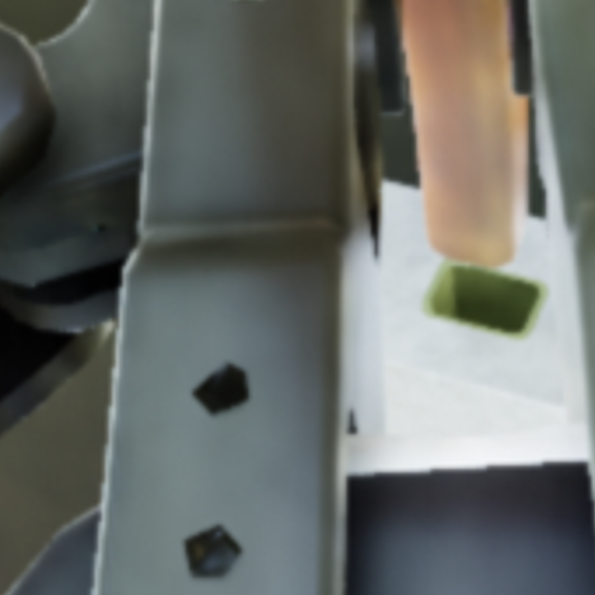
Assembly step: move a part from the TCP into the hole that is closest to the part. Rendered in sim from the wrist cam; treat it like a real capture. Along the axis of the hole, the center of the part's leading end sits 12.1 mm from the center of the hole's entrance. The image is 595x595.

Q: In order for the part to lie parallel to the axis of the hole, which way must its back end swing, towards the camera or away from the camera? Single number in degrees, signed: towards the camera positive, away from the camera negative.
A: -12
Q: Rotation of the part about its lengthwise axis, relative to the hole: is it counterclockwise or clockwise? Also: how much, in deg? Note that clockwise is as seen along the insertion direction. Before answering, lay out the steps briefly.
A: Across its leading end, its midline runs from [442, 238] to [512, 251]
Matched to the hole, that would run from [443, 235] to [512, 254]
So it's rolled about 5° counterclockwise
Answer: counterclockwise, 5°
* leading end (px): [477, 244]
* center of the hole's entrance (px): [484, 298]
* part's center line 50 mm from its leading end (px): [464, 68]
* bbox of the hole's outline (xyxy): [430, 264, 539, 334]
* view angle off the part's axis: 22°
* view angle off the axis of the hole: 32°
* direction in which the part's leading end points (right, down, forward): [0.13, 0.43, 0.90]
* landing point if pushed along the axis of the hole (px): [481, 297]
